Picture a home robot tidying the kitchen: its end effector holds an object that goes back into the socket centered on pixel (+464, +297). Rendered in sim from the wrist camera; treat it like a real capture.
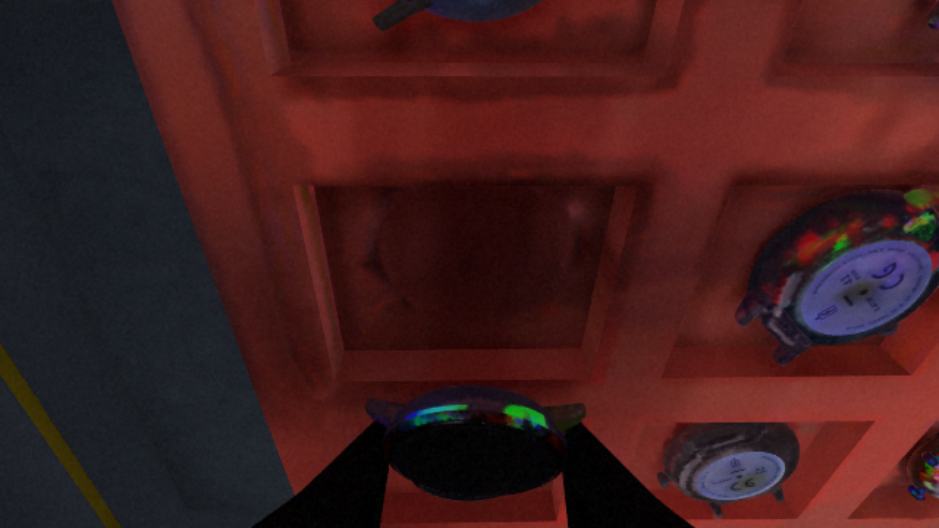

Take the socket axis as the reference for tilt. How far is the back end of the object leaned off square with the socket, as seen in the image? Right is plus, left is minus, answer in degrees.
-3.8°

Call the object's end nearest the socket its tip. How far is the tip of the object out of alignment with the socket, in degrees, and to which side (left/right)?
3.8 degrees, right

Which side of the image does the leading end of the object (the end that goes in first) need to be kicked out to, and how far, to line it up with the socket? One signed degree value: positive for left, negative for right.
3.8°

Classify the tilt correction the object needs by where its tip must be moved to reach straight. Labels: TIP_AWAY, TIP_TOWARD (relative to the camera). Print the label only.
TIP_AWAY

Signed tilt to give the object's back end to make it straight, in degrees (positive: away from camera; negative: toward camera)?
-9.3°

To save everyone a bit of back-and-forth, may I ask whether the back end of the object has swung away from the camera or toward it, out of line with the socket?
Away

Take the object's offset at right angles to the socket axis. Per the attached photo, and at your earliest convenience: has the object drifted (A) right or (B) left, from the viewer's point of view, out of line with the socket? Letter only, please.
A

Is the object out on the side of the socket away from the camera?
Yes

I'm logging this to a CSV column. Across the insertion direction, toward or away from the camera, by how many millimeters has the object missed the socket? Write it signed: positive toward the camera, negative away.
-30.1

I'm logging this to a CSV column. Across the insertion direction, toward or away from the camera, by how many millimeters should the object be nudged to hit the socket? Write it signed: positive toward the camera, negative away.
30.1
